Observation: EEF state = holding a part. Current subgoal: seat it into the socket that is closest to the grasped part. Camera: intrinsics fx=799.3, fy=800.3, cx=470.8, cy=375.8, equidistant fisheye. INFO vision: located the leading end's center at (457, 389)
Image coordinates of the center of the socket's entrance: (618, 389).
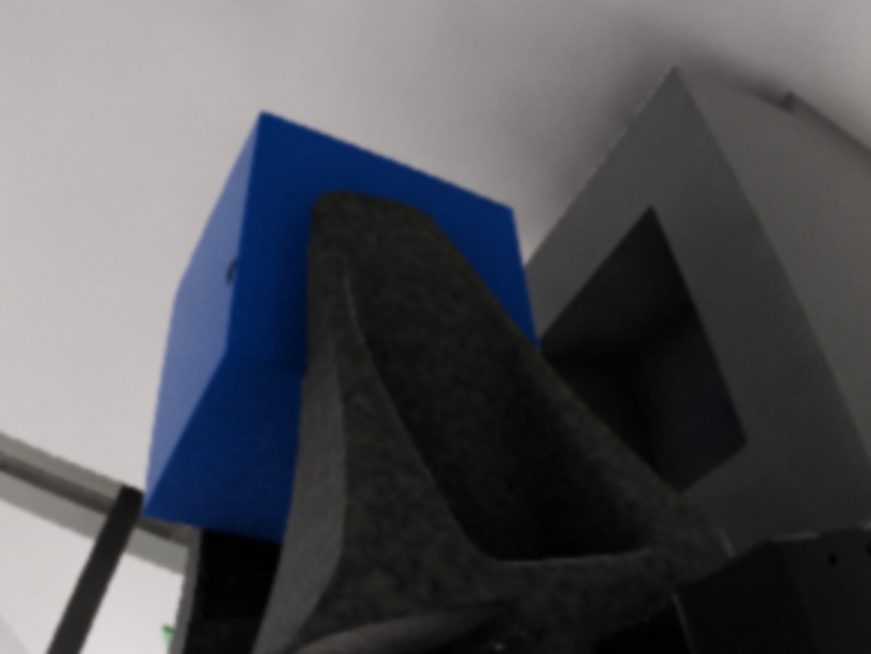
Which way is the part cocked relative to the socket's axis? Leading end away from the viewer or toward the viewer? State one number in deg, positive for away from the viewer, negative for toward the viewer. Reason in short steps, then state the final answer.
If it were straight, the part would be seen about 64° from end-on
It's seen about 62° from end-on
Its rear end leans 64 - 62 = 2° toward the viewer, so its leading end points away from the viewer
Final answer: 2
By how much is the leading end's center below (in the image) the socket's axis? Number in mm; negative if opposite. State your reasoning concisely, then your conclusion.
Leading end at (457, 389), socket at (618, 389)
Gap along the axis ≈ 30.7 mm
Pushed straight in, it lands at (595, 400)
Its miss has a component of 12.9 px toward the bottom of the picture
Scale that way ≈ 5.09 px/mm
Offset = 12.9 / 5.09 = 2.5 mm
Final answer: 2.5
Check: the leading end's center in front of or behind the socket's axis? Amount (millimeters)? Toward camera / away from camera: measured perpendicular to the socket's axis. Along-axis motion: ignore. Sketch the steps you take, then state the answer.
Leading end at (457, 389), socket at (618, 389)
Gap along the axis ≈ 30.7 mm
Pushed straight in, it lands at (595, 400)
Its miss has a component of 21.7 px away from the viewer
Scale that way ≈ 3.01 px/mm
Offset = 21.7 / 3.01 = 7.2 mm
Final answer: Behind, 7.2 mm
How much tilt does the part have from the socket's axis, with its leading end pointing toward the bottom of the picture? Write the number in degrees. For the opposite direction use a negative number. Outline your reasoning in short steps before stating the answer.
Leading end at (457, 389)
30 mm back along its center line: (304, 346)
If it were straight, that would be at (297, 376)
The difference has a component of 30.5 px toward the top of the picture
At about 6.0 px/mm, that's 30.5 / 6.0 = 5.1 mm
Its rear end leans asin(5.1 / 30) = 10° that way, so its leading end points toward the bottom of the picture
Final answer: 10
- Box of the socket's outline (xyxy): [527, 203, 748, 563]
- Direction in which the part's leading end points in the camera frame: [0.84, 0.25, 0.48]
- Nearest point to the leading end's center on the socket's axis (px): (477, 377)
